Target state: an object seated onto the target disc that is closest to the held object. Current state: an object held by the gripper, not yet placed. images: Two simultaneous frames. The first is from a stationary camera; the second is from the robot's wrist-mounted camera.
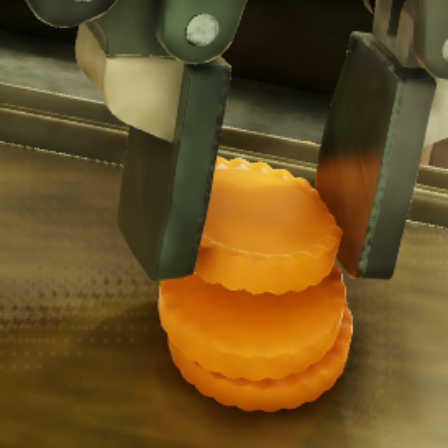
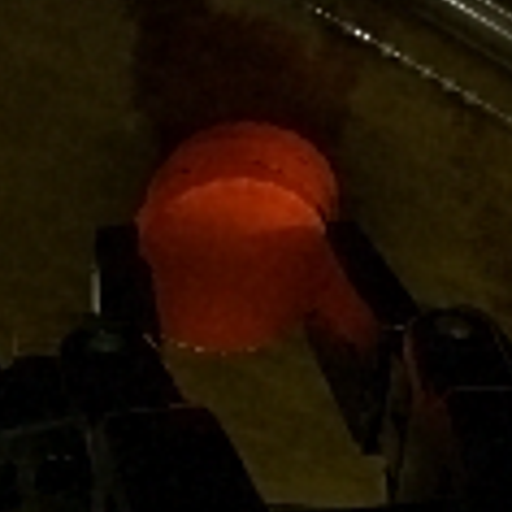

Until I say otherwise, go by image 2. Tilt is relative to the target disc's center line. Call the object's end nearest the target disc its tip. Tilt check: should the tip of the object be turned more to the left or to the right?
right
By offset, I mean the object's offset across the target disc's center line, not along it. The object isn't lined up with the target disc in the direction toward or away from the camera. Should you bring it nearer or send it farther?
Farther
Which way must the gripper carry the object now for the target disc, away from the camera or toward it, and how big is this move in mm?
Away from the camera, 4 mm.
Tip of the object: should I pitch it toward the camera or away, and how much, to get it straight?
Toward, 11°
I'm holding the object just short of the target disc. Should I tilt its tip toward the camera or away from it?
Toward the camera.
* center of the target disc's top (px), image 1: (254,284)
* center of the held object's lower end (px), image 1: (243,241)
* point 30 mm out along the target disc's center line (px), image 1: (272,161)
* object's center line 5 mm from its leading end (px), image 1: (249,216)
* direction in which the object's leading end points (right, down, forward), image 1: [-0.27, 0.81, 0.53]
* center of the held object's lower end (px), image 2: (225,248)
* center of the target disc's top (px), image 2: (235,237)
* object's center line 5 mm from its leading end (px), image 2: (230,264)
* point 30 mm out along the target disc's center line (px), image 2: (226,369)
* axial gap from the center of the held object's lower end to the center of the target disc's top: 7 mm
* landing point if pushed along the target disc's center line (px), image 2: (227,219)
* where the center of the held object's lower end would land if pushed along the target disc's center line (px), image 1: (239,270)
